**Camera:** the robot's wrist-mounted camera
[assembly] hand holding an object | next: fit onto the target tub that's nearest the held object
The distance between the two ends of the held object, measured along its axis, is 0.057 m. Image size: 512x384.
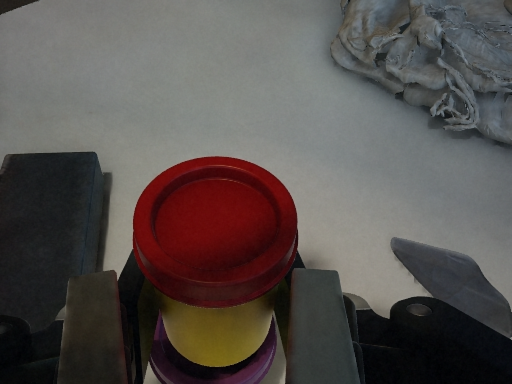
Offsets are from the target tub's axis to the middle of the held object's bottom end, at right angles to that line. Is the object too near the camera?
Yes
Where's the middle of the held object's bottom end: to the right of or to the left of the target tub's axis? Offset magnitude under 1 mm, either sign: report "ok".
Right
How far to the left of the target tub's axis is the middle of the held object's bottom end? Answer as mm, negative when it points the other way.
-2
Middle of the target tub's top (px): (211,327)
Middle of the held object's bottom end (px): (217,316)
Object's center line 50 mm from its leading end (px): (216,229)
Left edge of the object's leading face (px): (164,319)
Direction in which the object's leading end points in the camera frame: [-0.05, 0.65, 0.76]
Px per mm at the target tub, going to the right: 2.7
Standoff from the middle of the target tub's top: 14 mm
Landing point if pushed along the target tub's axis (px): (218,335)
